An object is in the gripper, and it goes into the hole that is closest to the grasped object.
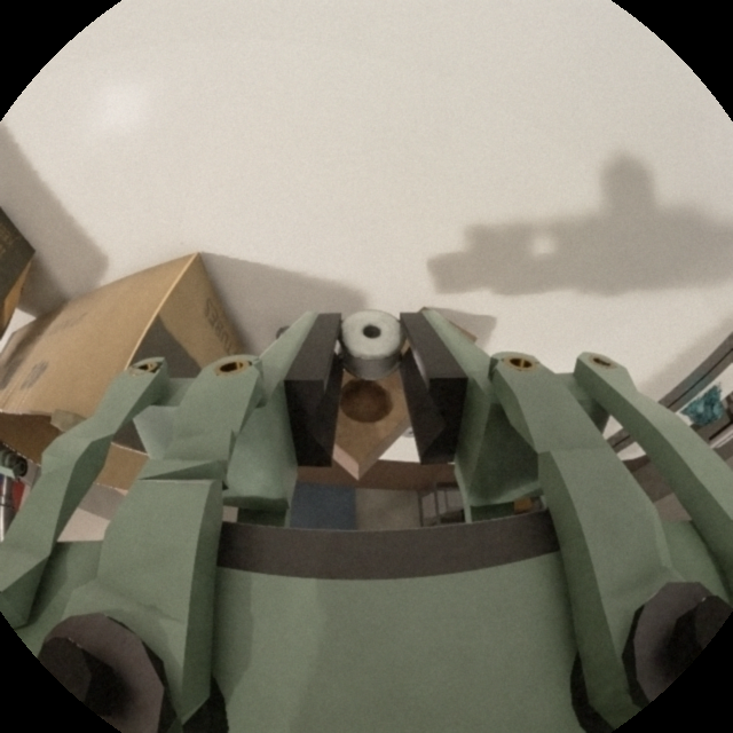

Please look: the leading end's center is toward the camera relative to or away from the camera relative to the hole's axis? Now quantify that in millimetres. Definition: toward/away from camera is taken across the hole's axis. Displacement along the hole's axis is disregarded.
toward, 3 mm

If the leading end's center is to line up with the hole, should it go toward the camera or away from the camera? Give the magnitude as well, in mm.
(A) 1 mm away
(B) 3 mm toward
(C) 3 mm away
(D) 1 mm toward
C

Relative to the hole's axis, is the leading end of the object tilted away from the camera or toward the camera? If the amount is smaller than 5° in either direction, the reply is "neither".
neither

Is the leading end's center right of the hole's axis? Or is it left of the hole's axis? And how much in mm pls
0 mm
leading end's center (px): [370, 355]
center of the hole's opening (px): [366, 398]
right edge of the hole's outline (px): [394, 400]
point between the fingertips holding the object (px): [371, 344]
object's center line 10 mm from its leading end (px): [371, 334]
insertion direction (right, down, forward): [-0.03, 0.63, 0.78]
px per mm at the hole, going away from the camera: 1.9
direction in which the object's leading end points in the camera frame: [-0.03, 0.61, 0.79]
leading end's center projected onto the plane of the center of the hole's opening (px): [367, 404]
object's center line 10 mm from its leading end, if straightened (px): [371, 334]
